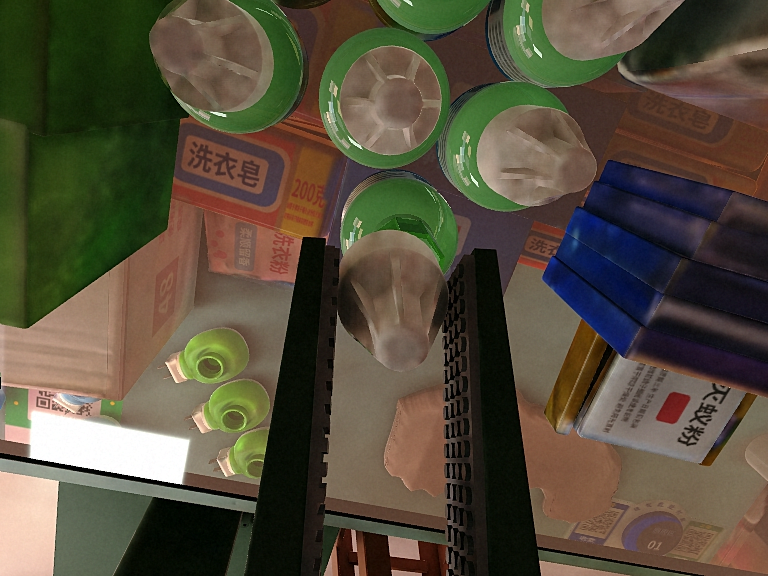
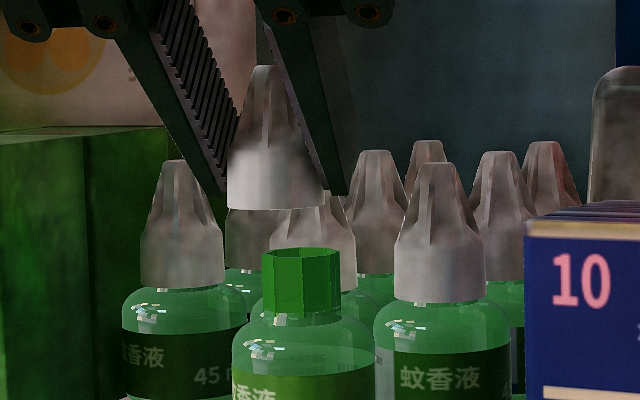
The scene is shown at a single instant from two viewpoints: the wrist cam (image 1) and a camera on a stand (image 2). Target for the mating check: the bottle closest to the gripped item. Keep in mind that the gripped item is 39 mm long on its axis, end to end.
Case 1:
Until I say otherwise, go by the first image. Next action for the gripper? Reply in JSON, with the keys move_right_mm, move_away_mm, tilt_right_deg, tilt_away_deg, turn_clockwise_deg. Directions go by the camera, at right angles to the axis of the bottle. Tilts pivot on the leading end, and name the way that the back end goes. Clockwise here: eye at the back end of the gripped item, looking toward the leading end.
{"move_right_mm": 6.2, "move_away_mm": 2.3, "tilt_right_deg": 0, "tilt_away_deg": 2, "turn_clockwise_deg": 0}
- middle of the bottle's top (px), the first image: (408, 266)
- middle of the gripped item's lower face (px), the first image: (388, 280)
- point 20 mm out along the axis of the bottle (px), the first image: (417, 292)
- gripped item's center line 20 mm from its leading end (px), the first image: (394, 309)
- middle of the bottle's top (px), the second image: (300, 252)
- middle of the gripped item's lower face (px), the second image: (276, 206)
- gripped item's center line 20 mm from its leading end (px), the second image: (273, 134)
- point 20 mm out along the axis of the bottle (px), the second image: (298, 180)
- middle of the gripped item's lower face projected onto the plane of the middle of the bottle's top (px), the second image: (277, 252)
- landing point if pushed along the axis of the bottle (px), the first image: (385, 264)
